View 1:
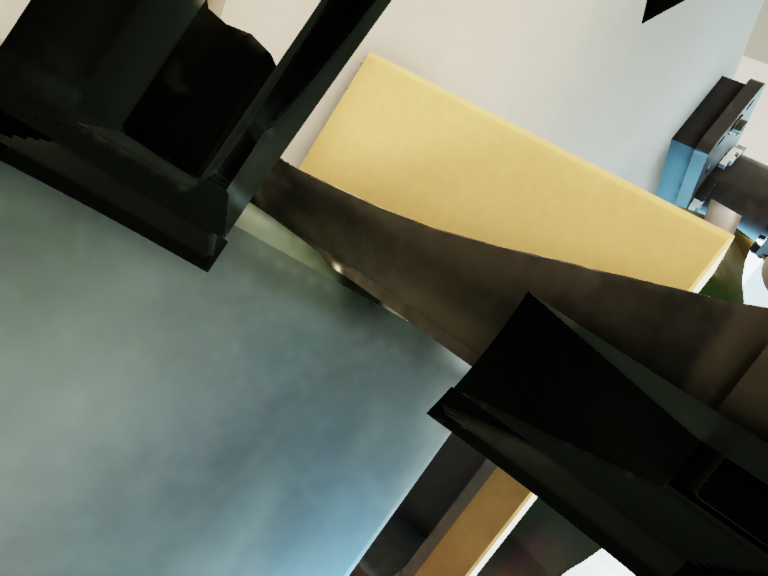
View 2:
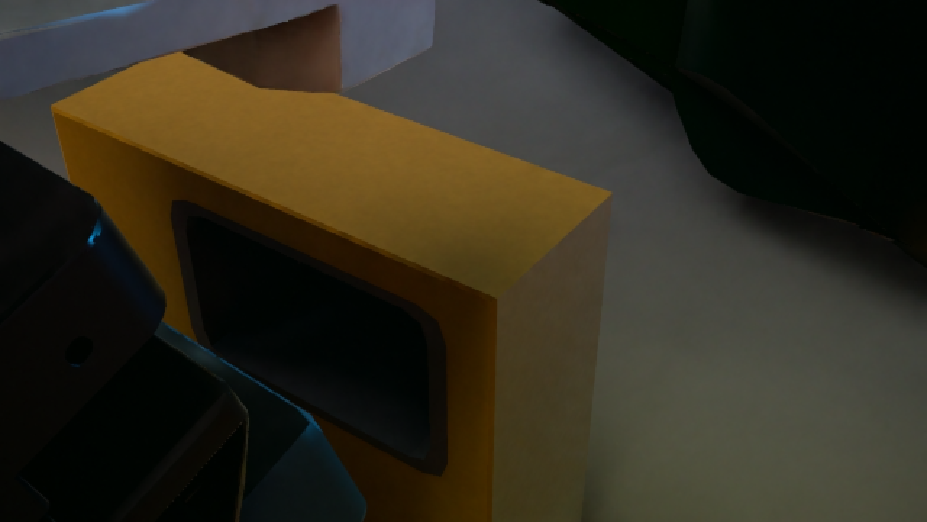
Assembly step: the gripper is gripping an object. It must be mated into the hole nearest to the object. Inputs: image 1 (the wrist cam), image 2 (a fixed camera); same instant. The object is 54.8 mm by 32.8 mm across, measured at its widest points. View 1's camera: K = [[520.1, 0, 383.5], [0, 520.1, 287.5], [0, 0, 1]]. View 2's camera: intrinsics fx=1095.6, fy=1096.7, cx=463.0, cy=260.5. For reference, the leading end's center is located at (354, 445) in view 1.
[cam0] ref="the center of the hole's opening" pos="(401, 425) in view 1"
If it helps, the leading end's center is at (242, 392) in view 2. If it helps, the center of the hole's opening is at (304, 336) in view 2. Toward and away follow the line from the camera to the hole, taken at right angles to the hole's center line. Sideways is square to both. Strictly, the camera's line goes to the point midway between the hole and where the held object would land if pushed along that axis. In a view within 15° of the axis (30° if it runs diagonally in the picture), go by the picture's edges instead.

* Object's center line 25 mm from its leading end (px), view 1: (239, 417)
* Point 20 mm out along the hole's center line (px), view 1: (351, 435)
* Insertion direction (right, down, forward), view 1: [0.46, 0.14, 0.88]
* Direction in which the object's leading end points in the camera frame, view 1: [0.62, 0.37, 0.69]
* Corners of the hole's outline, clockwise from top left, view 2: (181, 207), (426, 320), (430, 468), (207, 348)
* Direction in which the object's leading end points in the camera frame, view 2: [0.60, -0.69, 0.40]
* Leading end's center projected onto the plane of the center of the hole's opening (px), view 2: (311, 337)
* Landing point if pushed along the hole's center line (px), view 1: (398, 434)
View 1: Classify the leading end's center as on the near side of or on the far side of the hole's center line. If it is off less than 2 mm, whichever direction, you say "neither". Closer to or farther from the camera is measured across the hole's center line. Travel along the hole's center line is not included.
neither
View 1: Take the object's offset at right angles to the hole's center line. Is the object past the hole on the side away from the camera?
Yes
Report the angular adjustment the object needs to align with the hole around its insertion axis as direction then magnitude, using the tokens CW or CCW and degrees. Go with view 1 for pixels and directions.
CW 2
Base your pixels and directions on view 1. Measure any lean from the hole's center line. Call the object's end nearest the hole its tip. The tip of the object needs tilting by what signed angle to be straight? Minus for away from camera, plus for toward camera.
-8°
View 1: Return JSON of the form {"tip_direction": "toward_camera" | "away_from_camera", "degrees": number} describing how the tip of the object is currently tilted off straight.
{"tip_direction": "toward_camera", "degrees": 8}
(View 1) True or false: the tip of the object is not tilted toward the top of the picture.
True
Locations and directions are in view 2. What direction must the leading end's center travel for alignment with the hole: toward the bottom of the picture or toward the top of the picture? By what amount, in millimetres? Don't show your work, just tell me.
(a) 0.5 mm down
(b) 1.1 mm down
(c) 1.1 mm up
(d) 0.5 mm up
c
